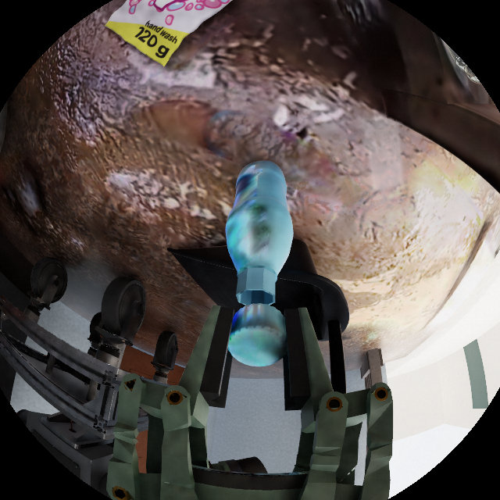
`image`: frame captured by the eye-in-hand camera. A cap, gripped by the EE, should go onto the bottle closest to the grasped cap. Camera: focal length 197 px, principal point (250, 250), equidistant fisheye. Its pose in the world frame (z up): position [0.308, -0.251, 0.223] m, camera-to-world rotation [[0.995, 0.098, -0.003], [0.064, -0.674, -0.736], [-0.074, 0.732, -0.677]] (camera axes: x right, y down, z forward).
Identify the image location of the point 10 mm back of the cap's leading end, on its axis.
(258, 336)
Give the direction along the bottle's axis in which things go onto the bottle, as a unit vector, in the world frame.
[0.00, 0.00, -1.00]
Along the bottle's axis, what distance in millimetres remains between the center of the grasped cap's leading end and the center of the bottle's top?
19.5 mm
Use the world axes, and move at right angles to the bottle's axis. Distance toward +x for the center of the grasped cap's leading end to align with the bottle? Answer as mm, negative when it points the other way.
-2.6
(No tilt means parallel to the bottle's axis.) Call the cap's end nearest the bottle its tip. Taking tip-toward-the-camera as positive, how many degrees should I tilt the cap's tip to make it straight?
31 degrees
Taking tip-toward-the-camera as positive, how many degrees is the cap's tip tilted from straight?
-31 degrees
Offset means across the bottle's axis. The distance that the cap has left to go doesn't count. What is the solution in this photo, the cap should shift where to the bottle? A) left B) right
A
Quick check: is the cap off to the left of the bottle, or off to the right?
It's off to the right.
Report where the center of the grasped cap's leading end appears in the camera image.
(258, 325)
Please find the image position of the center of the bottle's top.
(255, 298)
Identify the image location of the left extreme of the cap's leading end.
(231, 323)
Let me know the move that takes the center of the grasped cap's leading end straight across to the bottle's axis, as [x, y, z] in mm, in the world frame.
[-2.6, -3.6, 0.0]
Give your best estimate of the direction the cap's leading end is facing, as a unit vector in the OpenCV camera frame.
[0.07, -0.28, 0.96]
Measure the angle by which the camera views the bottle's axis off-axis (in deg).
61 degrees
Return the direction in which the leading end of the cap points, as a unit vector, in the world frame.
[0.04, -0.51, -0.86]
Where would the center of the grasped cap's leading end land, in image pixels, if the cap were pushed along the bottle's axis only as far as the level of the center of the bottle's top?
(260, 296)
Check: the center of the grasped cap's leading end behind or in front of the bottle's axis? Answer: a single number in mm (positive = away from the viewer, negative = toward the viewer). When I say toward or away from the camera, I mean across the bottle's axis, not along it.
-3.4
